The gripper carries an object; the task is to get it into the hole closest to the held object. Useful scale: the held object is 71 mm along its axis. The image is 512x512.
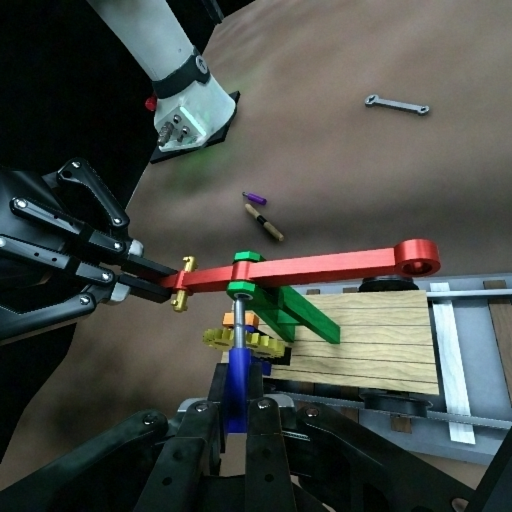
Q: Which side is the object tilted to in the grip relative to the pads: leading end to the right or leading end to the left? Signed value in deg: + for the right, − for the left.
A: 0.0
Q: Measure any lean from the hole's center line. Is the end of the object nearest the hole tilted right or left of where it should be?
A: left
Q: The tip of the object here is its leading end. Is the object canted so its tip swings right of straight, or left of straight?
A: Left
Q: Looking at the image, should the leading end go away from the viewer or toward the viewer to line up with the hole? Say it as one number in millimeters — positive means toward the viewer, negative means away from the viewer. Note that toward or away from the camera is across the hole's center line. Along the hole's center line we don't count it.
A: +2
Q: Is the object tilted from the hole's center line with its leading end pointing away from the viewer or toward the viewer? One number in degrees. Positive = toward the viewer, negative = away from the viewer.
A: -5.0
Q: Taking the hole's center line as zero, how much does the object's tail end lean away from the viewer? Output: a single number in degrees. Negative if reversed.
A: -5.0
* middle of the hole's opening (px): (243, 296)
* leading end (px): (239, 298)
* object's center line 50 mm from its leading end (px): (240, 386)
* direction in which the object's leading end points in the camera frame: [-0.04, -0.85, 0.53]
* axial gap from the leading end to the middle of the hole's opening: 1 mm
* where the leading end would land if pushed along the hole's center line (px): (239, 296)
